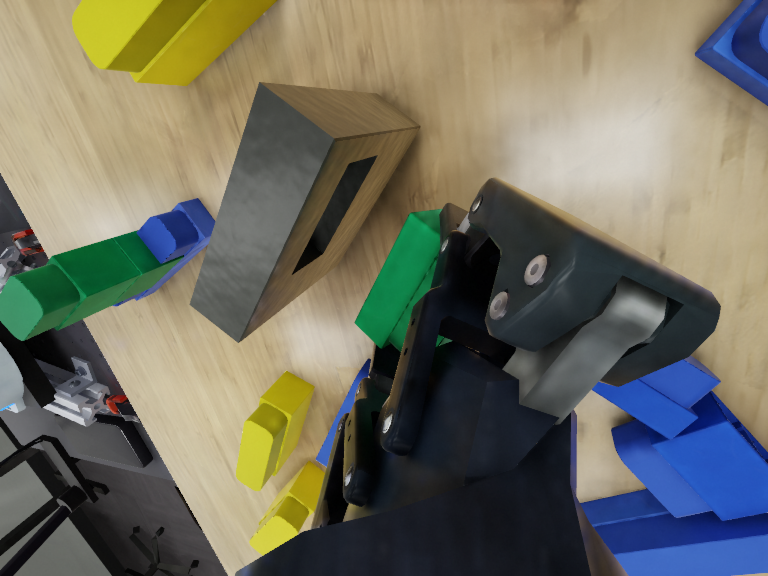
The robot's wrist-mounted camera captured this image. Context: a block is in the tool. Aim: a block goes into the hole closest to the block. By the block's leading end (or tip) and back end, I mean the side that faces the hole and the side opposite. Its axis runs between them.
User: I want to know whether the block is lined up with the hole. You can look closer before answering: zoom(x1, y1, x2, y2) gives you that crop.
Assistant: zoom(200, 70, 500, 370)
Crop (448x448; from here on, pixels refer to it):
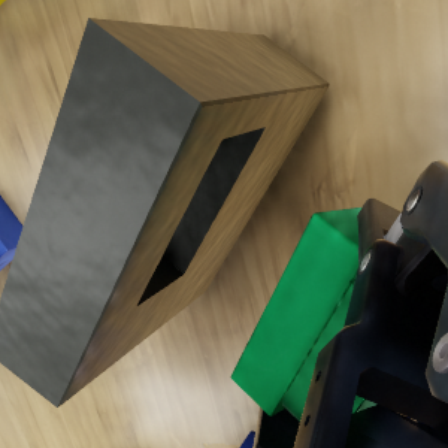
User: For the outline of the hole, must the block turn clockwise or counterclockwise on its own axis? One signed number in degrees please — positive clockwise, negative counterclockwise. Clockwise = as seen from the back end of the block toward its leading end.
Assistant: 1
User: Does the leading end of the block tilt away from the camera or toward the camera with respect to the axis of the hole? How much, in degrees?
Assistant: away, 19°
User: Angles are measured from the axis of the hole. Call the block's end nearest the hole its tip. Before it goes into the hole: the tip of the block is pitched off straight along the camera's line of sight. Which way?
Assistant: Away from the lens
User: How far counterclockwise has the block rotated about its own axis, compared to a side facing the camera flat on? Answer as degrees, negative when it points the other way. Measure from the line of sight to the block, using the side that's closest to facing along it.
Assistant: 31
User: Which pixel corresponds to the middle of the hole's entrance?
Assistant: (199, 219)
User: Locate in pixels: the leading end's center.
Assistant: (296, 294)
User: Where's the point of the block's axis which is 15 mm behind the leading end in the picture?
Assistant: (331, 324)
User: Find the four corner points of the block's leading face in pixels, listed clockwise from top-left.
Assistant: (313, 212), (368, 205), (285, 353), (229, 378)
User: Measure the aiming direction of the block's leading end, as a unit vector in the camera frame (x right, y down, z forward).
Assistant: [-0.69, -0.62, 0.36]
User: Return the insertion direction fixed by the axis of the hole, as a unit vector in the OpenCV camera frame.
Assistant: [-0.79, -0.61, 0.03]
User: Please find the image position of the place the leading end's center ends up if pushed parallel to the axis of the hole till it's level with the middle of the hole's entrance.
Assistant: (198, 219)
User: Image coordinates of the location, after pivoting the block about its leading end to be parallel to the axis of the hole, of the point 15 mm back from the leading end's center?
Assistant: (334, 323)
